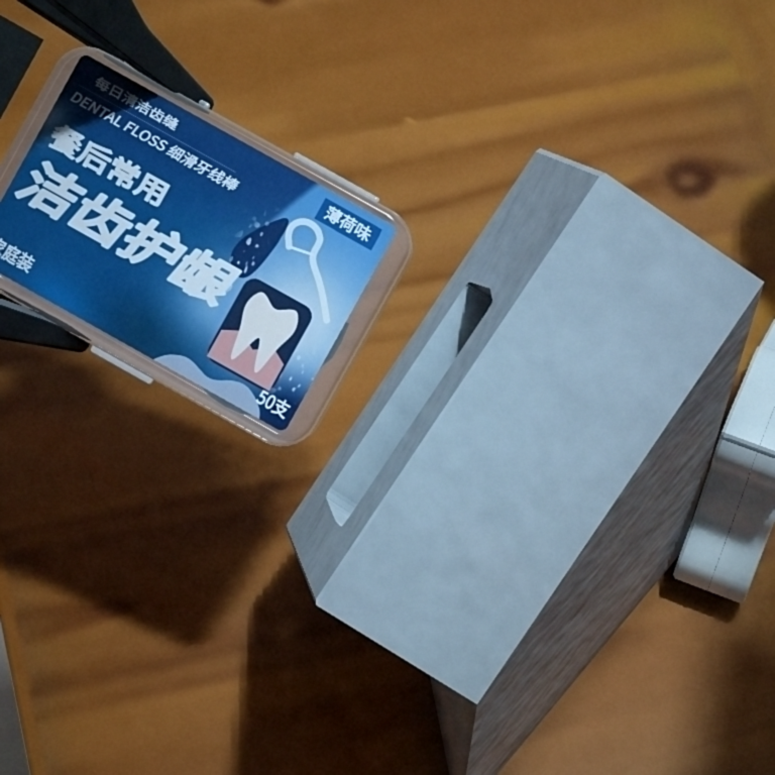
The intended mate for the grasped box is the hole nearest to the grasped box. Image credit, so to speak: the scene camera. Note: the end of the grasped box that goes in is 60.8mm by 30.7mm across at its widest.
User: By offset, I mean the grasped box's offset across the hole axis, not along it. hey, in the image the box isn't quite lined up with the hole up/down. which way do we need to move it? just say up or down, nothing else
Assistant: down
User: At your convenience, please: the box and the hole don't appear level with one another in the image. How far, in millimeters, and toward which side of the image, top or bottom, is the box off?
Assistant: Toward the top, 5.2 mm
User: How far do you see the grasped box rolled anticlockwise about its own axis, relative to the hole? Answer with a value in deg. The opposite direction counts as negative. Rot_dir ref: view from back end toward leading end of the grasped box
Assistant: 3
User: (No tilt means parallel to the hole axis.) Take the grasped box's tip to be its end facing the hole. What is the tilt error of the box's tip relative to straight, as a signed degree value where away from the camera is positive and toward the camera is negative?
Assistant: -14°
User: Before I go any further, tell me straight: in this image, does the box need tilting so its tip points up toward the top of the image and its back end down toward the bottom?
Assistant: No
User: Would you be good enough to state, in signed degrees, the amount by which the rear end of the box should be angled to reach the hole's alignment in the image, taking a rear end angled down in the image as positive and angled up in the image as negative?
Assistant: -4°
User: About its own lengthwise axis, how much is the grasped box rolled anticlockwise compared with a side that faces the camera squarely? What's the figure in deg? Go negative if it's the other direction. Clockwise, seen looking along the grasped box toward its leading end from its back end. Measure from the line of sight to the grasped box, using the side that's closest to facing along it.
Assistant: -1
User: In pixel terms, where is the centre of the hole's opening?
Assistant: (407,399)
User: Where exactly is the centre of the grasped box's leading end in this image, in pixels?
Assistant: (364,344)
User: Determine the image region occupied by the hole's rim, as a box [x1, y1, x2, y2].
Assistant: [323, 276, 497, 530]
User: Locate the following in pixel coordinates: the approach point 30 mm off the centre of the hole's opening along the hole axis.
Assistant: (299,329)
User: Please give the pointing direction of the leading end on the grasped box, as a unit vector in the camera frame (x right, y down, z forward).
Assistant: [0.88, 0.48, -0.04]
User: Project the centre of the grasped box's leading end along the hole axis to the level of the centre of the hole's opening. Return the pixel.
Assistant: (419,380)
